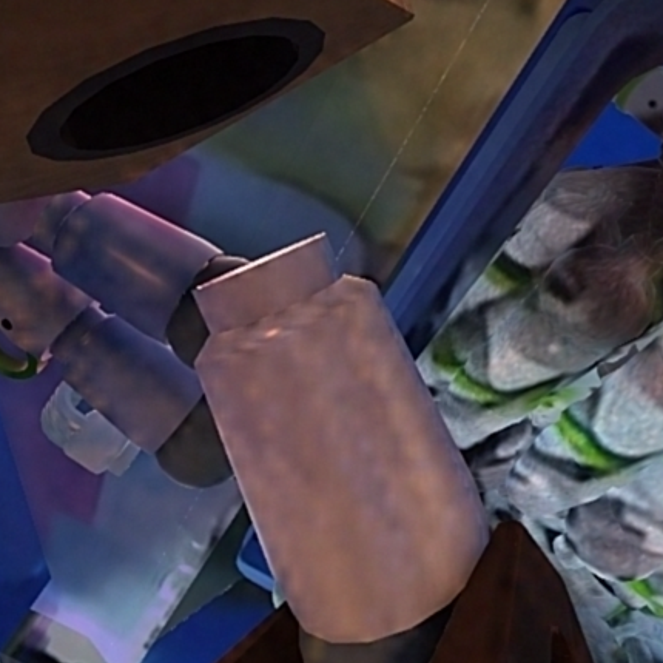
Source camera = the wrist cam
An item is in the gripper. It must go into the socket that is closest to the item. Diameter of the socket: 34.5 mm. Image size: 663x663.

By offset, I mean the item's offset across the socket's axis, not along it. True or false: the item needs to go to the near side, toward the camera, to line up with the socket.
True
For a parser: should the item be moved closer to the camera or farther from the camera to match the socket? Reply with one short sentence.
It should be moved closer to the camera.
